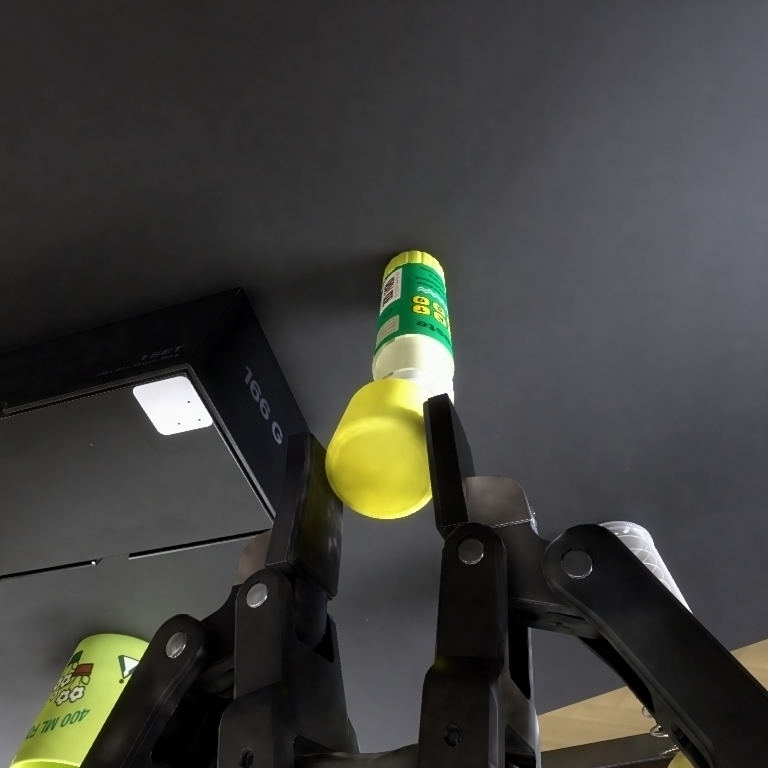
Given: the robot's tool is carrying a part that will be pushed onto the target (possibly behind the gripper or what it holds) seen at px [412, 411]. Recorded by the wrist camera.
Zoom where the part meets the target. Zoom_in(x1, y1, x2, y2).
zoom_in(280, 330, 520, 570)
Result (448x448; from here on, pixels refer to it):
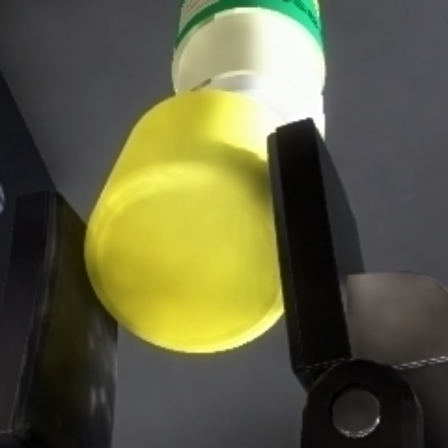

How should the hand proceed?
Tilt the part's back end 5° to the right and 13° away from the viewer, pivoting on its leading end. Shift the part 5.8 mm to the right. Then push it straight on.
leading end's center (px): [212, 176]
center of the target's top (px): [247, 151]
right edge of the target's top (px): [320, 154]
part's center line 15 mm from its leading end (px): [201, 218]
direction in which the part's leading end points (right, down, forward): [0.13, -0.35, 0.93]
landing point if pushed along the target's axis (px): [214, 151]
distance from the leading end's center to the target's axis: 5.8 mm
